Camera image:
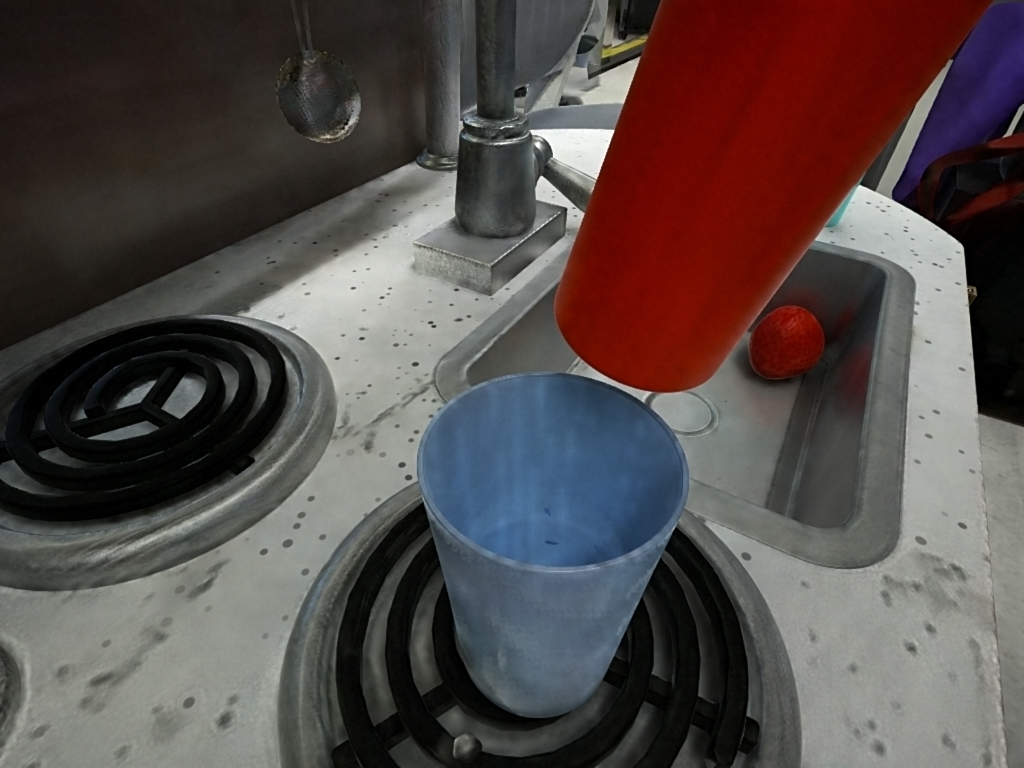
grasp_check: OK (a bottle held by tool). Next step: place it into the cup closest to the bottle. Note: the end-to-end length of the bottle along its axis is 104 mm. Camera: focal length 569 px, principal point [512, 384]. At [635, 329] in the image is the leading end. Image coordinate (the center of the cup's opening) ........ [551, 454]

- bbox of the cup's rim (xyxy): [424, 374, 681, 567]
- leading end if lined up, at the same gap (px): [557, 394]
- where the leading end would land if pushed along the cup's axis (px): [624, 386]
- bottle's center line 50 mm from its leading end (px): [785, 48]
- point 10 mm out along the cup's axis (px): [556, 413]
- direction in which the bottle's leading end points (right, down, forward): [-0.22, 0.64, 0.74]
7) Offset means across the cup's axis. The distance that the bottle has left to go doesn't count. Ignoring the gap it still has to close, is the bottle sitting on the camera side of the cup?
No
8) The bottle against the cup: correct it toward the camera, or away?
toward the camera
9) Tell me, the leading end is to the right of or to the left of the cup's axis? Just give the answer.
right
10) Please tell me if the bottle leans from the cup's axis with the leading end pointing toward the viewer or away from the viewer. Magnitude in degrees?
away, 7°
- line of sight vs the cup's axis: 43°
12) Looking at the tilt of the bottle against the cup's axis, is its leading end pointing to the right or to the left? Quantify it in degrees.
left, 13°
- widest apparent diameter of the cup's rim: 260 px
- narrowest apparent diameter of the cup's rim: 191 px
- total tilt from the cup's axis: 14°
